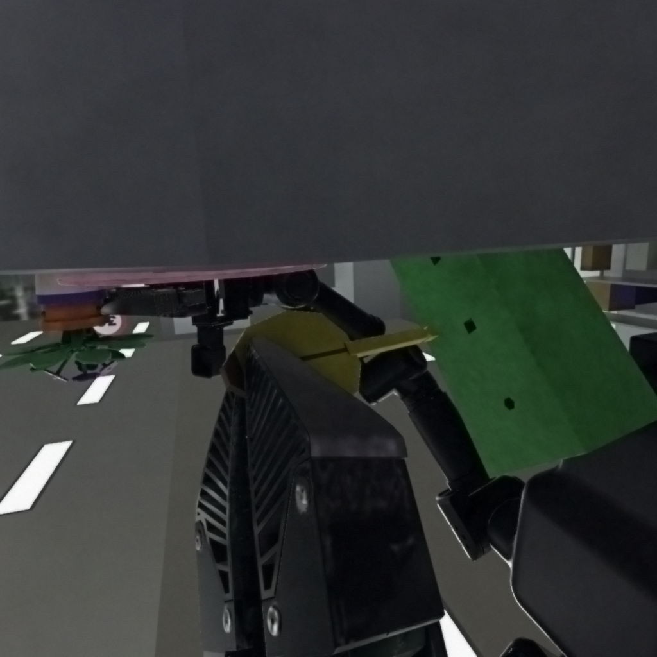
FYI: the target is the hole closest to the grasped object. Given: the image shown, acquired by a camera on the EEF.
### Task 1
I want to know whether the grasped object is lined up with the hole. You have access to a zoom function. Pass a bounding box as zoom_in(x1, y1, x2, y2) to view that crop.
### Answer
zoom_in(340, 270, 490, 420)
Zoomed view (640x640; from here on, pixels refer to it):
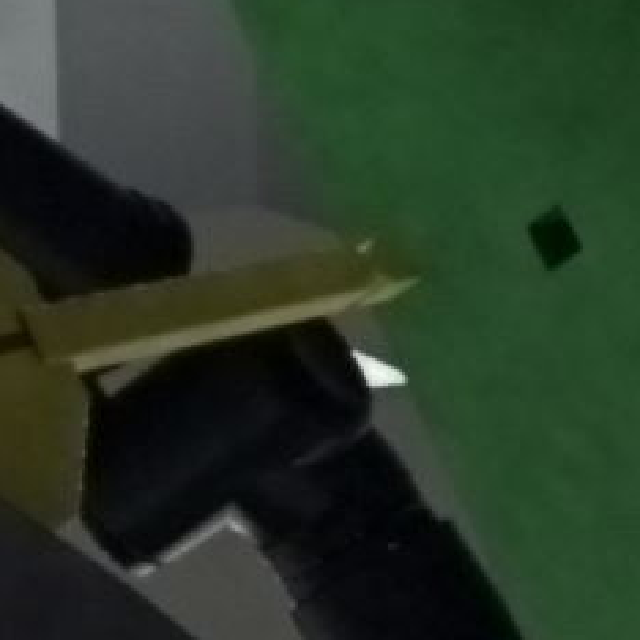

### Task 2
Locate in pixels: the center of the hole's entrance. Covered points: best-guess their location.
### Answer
(553, 237)

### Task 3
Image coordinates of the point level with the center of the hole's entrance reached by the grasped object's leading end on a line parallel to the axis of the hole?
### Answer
(552, 236)

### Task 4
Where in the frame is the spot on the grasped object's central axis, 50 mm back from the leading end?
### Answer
(46, 341)

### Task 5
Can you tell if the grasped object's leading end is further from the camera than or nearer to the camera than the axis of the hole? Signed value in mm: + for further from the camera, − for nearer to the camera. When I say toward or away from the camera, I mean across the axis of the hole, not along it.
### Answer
0.1

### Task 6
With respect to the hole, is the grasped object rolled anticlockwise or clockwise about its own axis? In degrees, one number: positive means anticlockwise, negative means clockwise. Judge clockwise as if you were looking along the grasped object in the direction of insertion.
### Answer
0.2

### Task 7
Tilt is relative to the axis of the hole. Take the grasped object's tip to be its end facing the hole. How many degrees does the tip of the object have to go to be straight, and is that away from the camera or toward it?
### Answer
13.4°, toward the camera

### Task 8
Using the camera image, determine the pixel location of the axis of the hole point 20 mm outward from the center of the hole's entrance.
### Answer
(412, 265)

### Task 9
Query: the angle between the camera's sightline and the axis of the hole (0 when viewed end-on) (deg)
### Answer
43.7 degrees

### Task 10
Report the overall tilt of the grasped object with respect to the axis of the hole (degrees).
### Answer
13.4 degrees
